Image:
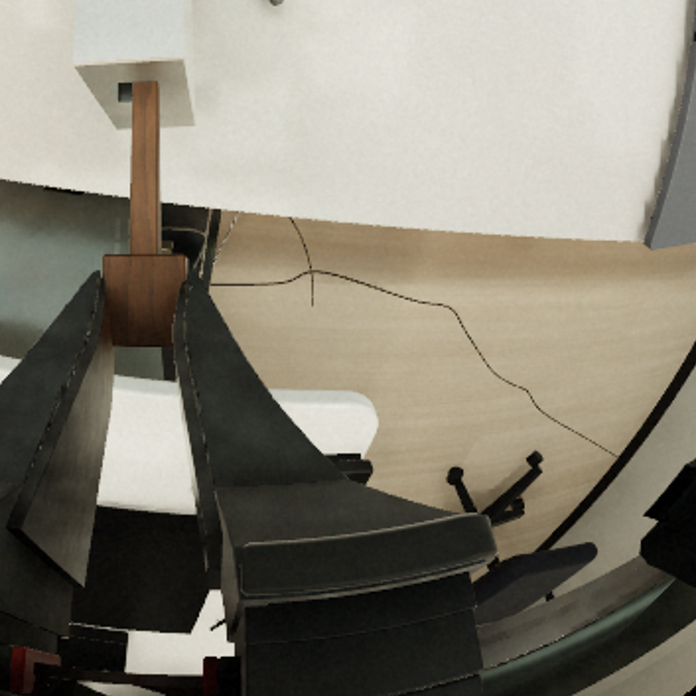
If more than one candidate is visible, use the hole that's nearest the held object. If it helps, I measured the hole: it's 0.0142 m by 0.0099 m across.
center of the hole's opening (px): (132, 92)
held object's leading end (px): (146, 84)
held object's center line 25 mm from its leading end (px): (145, 188)
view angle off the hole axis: 70°
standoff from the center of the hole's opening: 0.9 mm
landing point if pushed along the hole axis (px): (146, 80)

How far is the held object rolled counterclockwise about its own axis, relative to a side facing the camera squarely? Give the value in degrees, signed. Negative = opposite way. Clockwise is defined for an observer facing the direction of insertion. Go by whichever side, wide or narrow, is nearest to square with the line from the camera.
+6

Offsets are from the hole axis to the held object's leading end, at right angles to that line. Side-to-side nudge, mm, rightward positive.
-3.5 mm

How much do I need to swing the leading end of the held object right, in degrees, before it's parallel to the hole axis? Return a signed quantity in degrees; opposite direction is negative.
-1

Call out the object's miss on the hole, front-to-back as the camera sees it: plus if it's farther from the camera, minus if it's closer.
-8.0 mm
